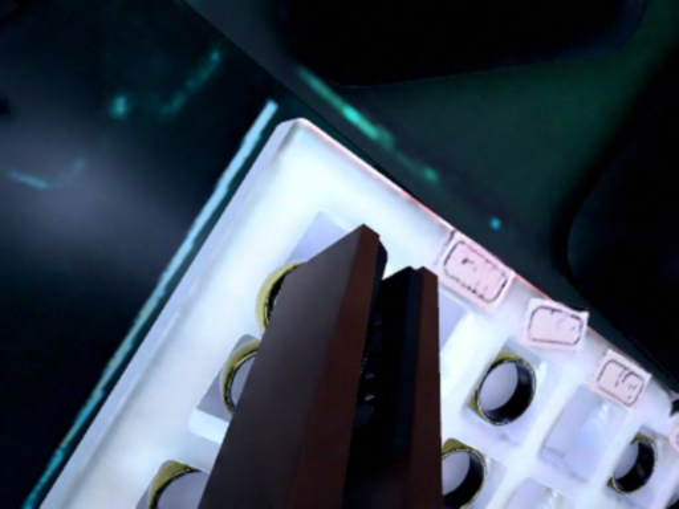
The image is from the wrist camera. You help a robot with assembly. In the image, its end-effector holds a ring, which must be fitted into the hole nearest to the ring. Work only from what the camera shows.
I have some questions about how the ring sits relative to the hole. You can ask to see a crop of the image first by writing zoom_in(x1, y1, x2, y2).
zoom_in(130, 170, 460, 500)
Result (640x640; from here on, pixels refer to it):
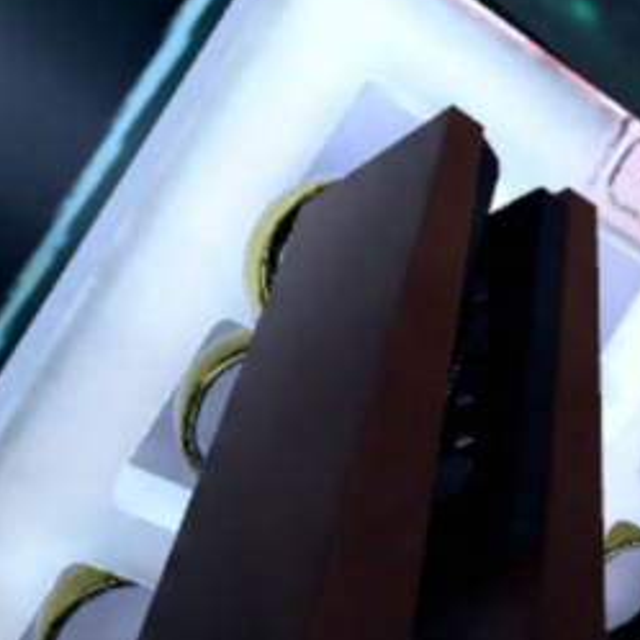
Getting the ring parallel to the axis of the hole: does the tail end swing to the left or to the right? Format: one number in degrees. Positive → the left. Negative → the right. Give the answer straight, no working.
+8
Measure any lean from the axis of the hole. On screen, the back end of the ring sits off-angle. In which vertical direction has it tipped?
Up
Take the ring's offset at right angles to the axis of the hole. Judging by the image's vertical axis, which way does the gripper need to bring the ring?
Up
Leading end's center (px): (330, 267)
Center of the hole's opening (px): (397, 215)
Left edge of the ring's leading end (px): (239, 278)
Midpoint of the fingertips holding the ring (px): (441, 213)
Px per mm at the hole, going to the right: 7.2
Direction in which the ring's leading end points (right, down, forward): [-0.46, -0.06, 0.89]
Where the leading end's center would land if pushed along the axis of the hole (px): (322, 258)
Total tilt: 10 degrees
